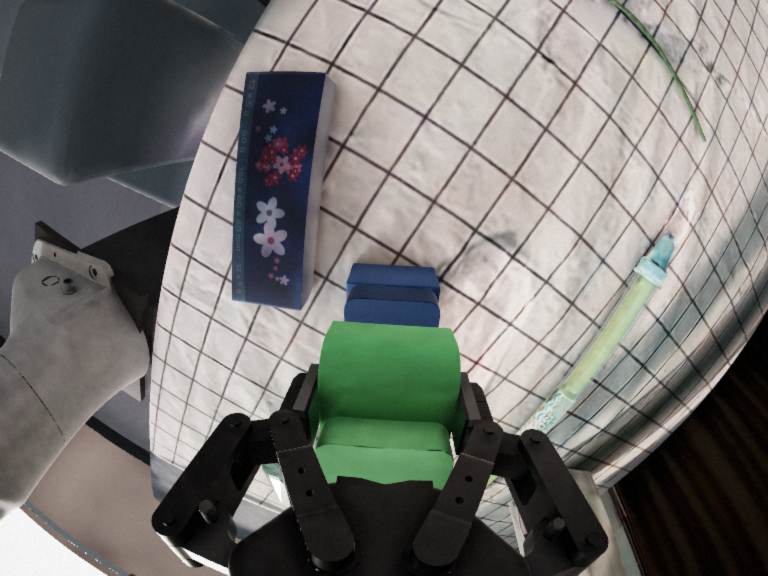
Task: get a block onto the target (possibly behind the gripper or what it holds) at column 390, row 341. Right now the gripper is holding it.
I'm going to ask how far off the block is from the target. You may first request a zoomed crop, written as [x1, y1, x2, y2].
[220, 200, 490, 470]
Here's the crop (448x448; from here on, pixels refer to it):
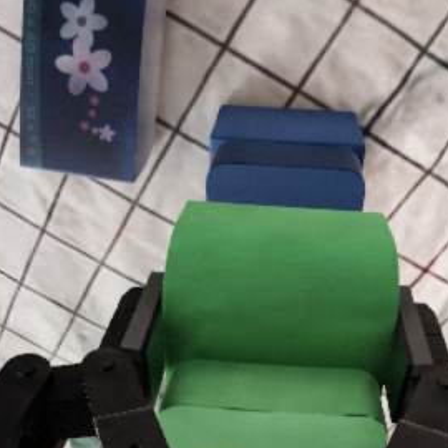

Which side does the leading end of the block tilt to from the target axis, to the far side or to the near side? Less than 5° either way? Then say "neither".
Far side

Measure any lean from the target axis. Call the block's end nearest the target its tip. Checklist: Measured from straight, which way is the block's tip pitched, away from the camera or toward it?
The tip is pitched 10° away from the camera.

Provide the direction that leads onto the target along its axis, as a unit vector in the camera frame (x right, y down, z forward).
[0.03, -0.41, 0.91]

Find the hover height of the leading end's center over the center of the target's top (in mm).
36.3 mm

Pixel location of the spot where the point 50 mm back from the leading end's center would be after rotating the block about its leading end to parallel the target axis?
[274, 411]

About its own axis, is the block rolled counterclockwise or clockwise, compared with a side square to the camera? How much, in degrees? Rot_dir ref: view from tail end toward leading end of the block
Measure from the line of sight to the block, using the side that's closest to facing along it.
Clockwise, 2°

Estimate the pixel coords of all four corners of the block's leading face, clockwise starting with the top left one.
[186, 199], [384, 212], [359, 370], [187, 359]

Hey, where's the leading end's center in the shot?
[279, 293]

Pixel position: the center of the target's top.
[282, 234]

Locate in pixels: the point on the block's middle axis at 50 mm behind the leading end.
[274, 389]
